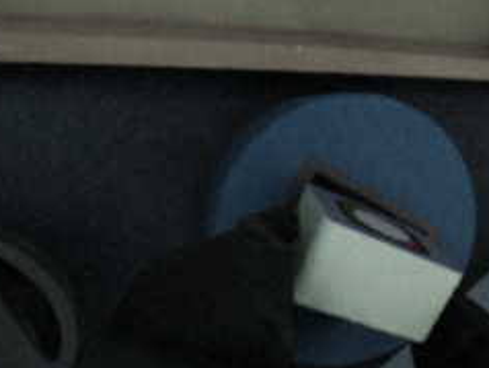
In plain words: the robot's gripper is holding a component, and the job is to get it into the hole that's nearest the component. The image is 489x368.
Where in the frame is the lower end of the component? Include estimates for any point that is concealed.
[349, 238]

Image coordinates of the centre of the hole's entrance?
[355, 242]

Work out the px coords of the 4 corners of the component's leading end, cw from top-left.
[308, 181], [417, 228], [385, 287], [279, 248]

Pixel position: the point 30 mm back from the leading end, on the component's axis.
[373, 279]

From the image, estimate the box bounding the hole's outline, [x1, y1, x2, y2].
[273, 170, 429, 304]

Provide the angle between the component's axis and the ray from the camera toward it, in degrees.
22°

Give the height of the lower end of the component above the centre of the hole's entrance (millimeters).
3.8 mm

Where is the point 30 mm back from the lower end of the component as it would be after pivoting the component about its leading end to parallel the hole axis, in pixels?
[391, 270]

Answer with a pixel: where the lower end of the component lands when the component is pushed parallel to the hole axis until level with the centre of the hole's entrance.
[345, 234]

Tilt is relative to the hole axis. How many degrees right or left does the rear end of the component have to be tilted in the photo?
9° right.

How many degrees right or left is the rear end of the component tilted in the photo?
9° left.

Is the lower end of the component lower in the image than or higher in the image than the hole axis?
higher

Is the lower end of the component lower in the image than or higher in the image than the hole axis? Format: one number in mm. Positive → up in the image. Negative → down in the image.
+2.8

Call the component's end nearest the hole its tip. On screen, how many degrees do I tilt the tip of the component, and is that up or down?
3°, down

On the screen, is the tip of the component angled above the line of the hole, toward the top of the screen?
Yes

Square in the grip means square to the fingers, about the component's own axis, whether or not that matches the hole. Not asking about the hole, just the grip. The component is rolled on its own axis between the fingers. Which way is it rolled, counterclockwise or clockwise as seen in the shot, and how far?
Counterclockwise, 4°

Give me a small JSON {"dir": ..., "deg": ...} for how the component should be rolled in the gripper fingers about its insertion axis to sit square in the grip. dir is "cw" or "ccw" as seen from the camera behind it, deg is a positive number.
{"dir": "cw", "deg": 4}

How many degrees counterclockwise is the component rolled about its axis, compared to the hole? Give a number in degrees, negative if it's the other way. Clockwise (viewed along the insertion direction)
+5
